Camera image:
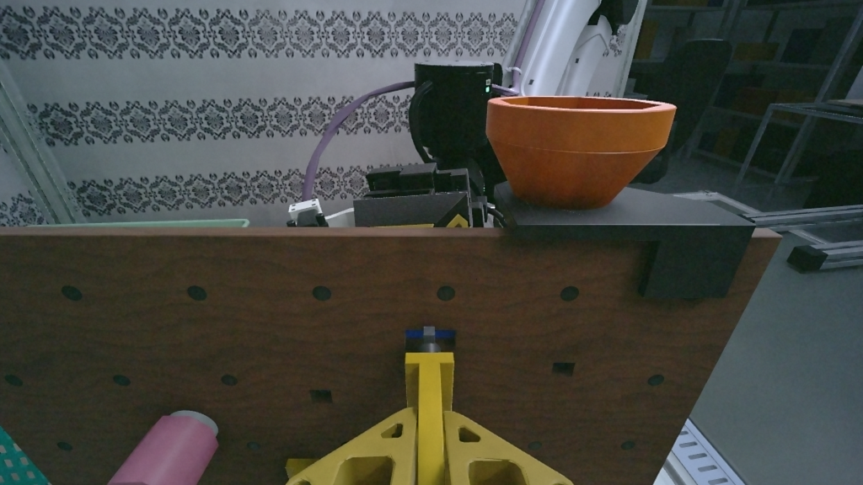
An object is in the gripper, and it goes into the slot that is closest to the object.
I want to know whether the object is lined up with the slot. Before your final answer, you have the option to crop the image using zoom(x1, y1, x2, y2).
zoom(310, 245, 550, 485)
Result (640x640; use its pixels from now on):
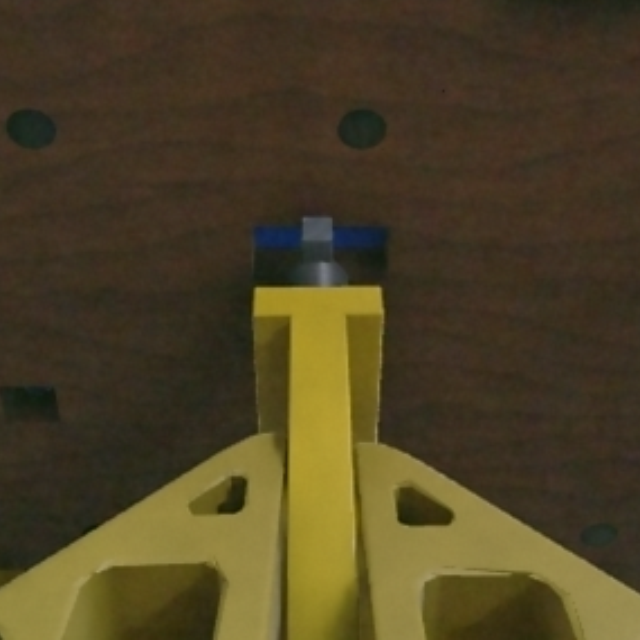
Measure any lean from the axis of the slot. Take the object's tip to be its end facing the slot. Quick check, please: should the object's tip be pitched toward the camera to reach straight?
No
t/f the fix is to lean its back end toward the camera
true
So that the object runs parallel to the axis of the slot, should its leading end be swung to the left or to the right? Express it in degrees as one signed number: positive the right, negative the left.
0.7
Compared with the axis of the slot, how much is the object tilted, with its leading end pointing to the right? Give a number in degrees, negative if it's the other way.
-0.7
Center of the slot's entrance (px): [320, 253]
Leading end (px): [316, 260]
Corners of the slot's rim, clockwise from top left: [251, 227], [389, 227], [387, 278], [253, 278]
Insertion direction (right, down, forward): [0.00, -0.47, 0.88]
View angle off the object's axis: 47.1 degrees
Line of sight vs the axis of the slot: 43.4 degrees
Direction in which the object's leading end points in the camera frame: [-0.02, -0.52, 0.85]
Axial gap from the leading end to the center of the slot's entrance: 1.1 mm
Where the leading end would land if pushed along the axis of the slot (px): [316, 254]
